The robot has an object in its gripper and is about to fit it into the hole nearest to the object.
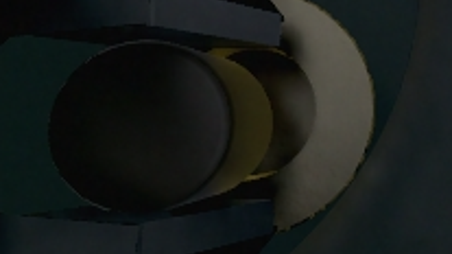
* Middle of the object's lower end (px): (199, 125)
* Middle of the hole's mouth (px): (243, 110)
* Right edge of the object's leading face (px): (273, 125)
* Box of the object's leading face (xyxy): [123, 56, 273, 196]
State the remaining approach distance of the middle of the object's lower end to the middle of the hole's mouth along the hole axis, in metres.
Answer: Hard to tell when looking along the axis: roughly 0.0010 to 0.0220 m. A look from the side would settle it.
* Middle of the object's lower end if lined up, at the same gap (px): (237, 110)
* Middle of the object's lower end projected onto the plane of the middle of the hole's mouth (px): (207, 125)
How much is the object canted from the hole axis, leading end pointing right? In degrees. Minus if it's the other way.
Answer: +5
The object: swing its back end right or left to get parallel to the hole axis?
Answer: Right
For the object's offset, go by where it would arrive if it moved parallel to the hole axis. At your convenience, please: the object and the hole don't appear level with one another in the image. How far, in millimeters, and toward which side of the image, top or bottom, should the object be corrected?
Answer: Toward the top, 3.0 mm
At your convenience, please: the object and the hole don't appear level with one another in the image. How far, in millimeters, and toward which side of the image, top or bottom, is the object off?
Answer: Toward the bottom, 3.0 mm
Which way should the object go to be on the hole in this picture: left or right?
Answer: right
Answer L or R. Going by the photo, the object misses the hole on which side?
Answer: L
